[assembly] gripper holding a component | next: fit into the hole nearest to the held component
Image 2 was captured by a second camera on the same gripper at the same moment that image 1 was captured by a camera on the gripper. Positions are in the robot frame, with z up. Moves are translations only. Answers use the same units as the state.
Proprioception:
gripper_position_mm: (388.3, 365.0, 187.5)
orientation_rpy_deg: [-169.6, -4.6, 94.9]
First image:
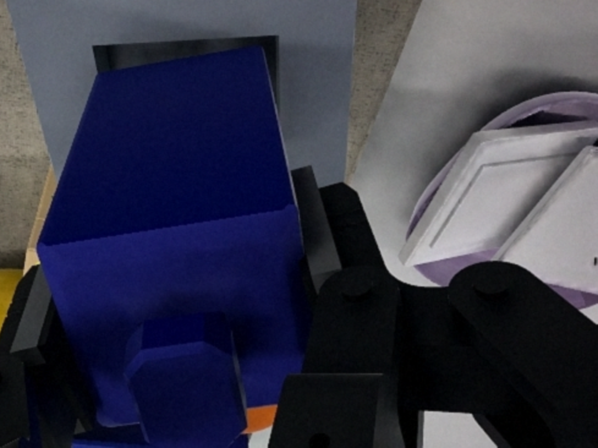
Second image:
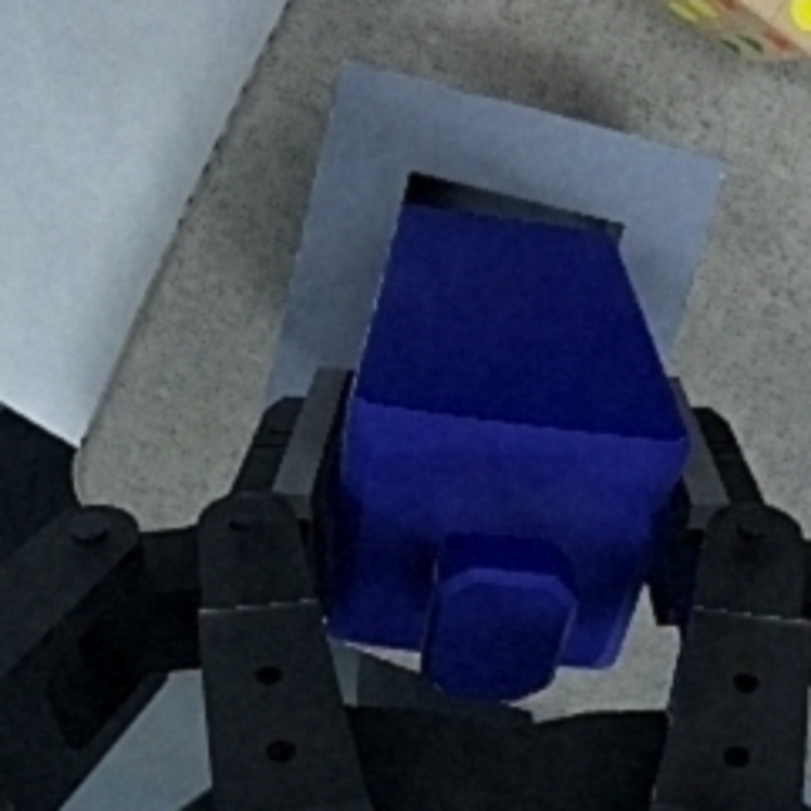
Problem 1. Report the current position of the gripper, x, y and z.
(388.3, 365.0, 187.5)

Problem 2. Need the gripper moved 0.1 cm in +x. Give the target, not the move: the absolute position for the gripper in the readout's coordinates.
(389.3, 365.0, 187.5)
